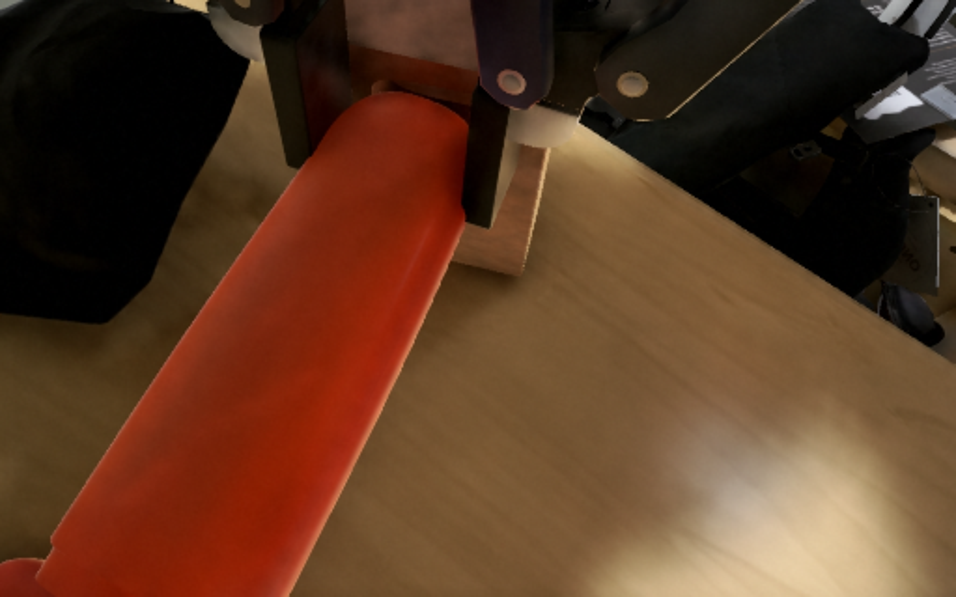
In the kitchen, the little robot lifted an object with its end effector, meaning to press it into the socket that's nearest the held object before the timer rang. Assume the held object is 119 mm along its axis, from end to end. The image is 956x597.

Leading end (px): (434, 110)
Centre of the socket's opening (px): (442, 113)
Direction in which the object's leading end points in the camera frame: [0.42, -0.85, 0.30]
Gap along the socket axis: 2 mm
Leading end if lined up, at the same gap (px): (440, 121)
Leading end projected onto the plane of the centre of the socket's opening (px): (436, 102)
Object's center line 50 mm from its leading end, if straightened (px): (368, 303)
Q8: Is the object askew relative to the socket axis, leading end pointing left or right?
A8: Right
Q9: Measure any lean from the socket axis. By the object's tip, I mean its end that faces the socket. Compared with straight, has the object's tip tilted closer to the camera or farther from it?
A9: Closer to the camera.
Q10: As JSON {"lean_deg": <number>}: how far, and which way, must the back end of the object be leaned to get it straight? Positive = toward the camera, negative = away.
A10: {"lean_deg": 6}
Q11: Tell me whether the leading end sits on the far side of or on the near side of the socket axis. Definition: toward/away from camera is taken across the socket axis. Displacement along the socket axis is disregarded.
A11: Near side
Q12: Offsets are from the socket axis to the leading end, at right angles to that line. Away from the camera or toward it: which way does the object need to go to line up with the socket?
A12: away
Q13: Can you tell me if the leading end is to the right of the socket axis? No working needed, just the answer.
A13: No
